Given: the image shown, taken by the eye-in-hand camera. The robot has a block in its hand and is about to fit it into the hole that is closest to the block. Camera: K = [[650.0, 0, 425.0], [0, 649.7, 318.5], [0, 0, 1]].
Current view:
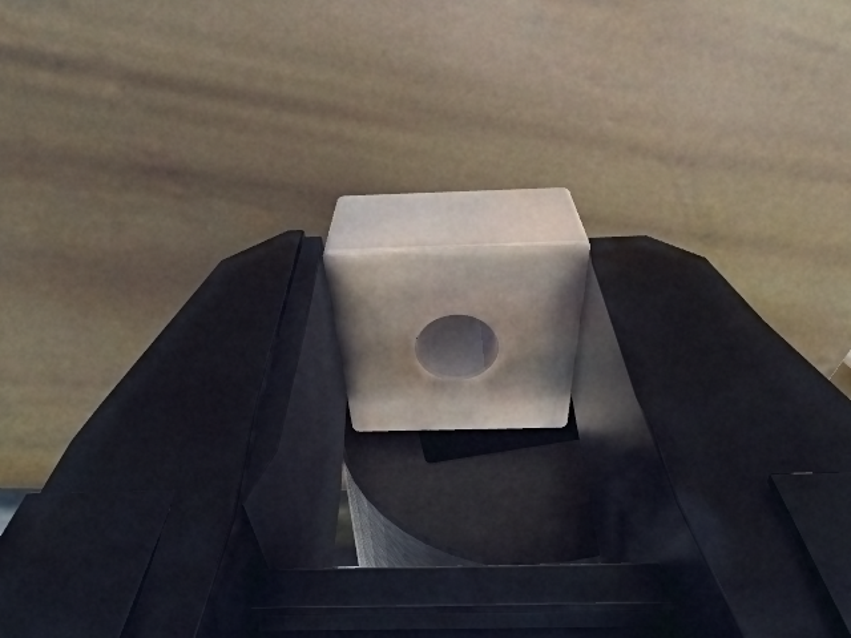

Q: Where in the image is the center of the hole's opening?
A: [517, 406]
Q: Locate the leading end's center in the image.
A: [457, 394]
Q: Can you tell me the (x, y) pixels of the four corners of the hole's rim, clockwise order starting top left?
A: [407, 386], [595, 358], [639, 429], [425, 463]
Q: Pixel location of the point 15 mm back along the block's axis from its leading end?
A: [456, 311]
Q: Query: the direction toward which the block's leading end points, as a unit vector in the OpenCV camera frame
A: [0.04, 0.81, 0.59]
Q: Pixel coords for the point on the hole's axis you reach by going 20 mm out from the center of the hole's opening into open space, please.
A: [525, 298]
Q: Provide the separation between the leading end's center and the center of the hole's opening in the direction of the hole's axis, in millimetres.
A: 4.3
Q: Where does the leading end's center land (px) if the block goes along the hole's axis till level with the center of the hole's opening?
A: [457, 415]
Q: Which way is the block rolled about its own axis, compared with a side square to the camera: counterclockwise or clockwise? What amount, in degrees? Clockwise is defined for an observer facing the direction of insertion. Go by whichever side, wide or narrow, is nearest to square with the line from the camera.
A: 1° counterclockwise
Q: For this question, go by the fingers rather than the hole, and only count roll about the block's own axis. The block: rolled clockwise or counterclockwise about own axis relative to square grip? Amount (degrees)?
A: 1° counterclockwise
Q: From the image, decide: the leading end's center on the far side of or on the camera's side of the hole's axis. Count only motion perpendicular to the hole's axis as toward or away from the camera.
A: camera's side
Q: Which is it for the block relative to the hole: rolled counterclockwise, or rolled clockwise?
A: clockwise
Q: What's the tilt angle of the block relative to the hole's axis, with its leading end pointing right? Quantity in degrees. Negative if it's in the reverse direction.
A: 0
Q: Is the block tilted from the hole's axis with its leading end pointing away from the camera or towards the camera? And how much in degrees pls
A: 1° away
